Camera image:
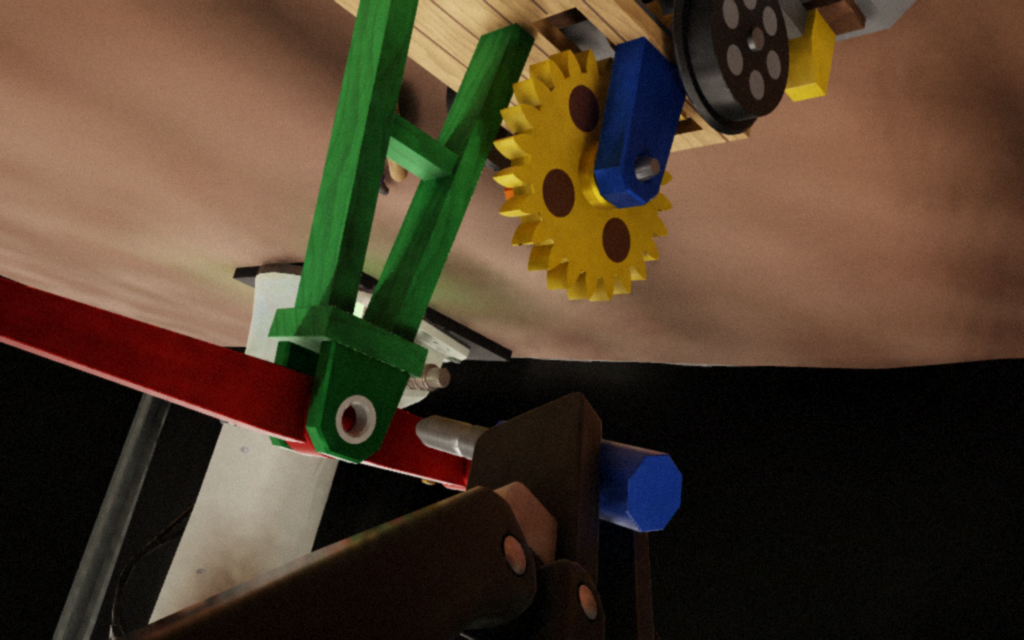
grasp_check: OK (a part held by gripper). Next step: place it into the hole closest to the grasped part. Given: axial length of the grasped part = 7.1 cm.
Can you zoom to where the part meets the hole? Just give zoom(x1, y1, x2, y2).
zoom(270, 250, 550, 530)
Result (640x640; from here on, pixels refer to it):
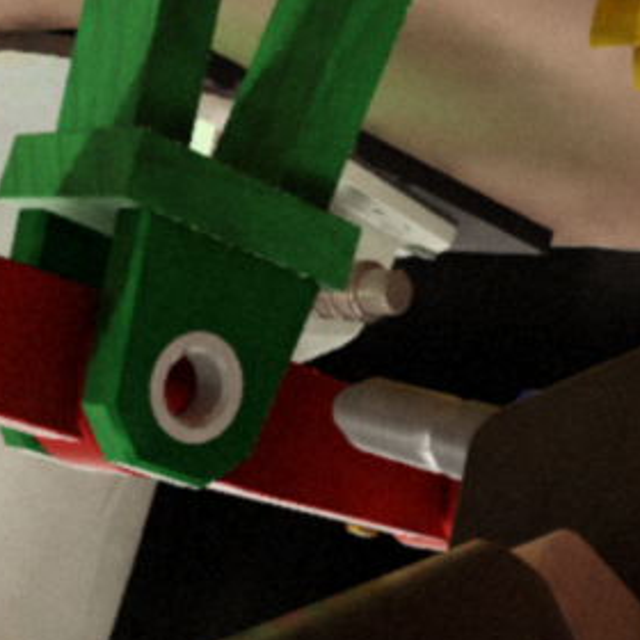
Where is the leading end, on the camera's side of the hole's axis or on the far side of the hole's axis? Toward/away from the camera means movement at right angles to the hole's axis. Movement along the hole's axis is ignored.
camera's side
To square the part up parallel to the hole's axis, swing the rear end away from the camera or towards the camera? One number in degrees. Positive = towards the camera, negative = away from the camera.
-8
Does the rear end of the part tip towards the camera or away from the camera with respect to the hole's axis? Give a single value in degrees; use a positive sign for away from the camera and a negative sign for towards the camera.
-8
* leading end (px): x=352, y=408
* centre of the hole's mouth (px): x=196, y=387
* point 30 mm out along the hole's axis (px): x=375, y=403
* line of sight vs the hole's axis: 35 deg
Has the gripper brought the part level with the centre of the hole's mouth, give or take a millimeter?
no
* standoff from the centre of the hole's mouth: 29 mm
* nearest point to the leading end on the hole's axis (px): x=370, y=403
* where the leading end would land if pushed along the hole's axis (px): x=178, y=392
